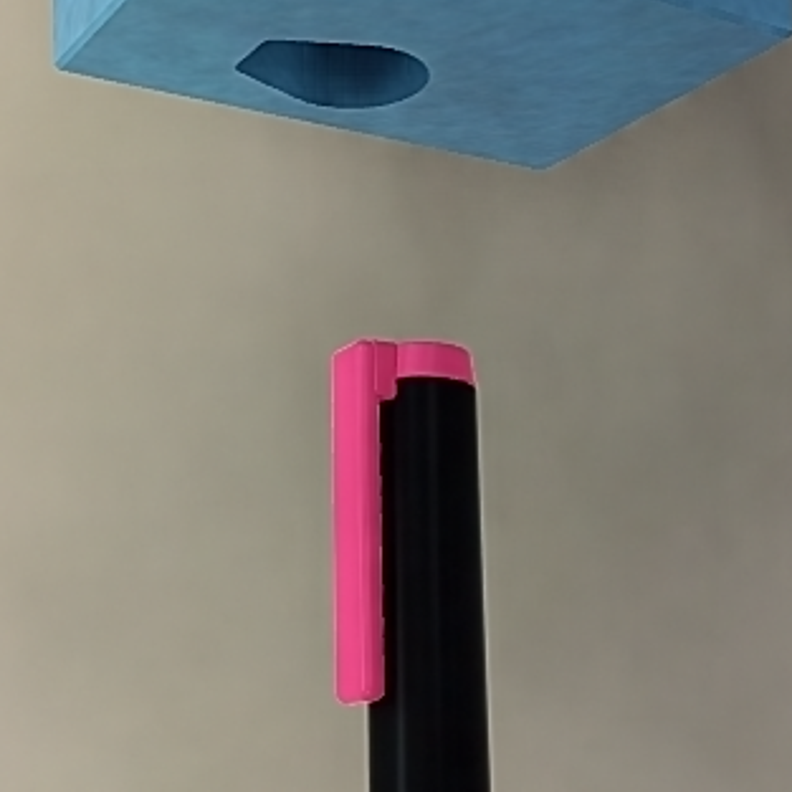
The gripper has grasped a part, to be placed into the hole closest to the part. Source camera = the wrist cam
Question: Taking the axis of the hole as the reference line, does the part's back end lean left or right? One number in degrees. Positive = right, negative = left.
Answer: 0
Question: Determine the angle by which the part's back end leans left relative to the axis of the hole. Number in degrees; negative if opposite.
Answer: 0
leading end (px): (405, 352)
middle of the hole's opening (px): (336, 74)
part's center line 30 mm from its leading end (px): (411, 665)
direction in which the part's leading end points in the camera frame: [-0.04, -0.98, 0.18]
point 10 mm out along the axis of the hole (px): (338, 171)
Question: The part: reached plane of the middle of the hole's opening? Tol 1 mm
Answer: no
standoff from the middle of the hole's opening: 28.1 mm
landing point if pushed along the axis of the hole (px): (397, 76)
